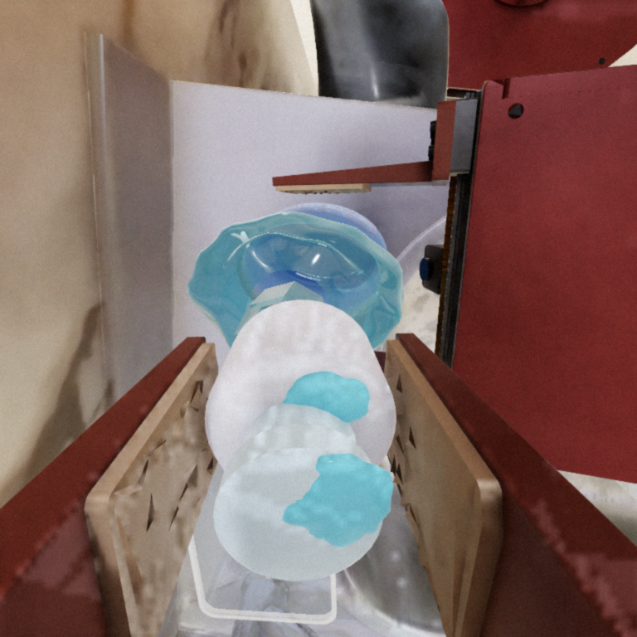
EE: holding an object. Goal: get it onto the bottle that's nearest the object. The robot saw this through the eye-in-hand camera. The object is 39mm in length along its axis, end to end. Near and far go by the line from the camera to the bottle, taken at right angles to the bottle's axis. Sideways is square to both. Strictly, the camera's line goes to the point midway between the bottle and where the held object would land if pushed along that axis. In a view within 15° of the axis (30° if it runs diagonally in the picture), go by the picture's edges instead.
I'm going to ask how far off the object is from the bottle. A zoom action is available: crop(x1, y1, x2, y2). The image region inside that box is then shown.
crop(130, 210, 520, 600)
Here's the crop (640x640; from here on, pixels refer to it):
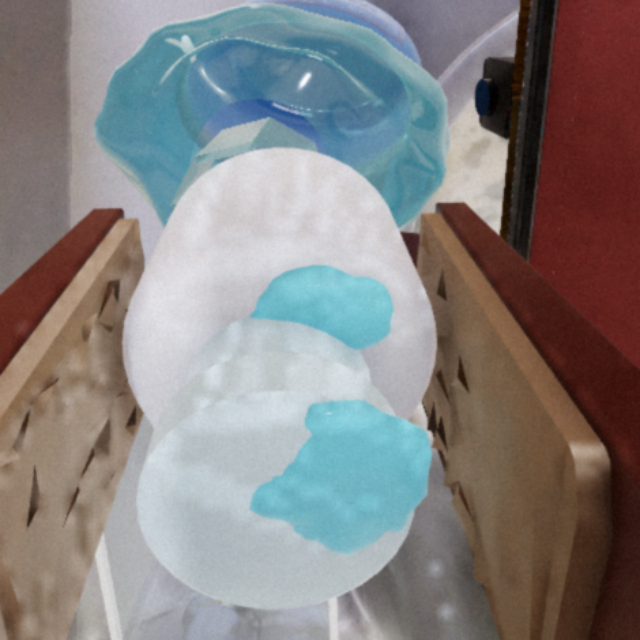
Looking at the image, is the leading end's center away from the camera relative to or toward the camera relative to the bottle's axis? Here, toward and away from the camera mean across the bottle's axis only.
Toward
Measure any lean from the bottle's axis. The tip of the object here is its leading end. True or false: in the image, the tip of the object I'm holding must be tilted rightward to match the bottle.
True
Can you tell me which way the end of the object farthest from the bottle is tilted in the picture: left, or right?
Right
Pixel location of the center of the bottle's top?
(245, 216)
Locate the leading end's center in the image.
(282, 262)
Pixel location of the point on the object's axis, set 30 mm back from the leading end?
(280, 426)
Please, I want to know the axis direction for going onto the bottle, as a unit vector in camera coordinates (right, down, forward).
[0.08, -0.29, 0.95]
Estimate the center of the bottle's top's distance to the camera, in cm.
9.9 cm
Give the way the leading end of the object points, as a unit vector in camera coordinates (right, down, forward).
[-0.04, -0.31, 0.95]
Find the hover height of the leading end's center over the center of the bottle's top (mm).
21.0 mm
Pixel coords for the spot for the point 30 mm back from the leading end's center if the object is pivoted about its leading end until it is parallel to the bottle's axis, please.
(236, 421)
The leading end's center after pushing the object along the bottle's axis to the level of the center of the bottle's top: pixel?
(298, 207)
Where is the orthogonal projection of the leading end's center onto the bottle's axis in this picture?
(215, 273)
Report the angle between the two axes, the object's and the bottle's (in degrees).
6.8°
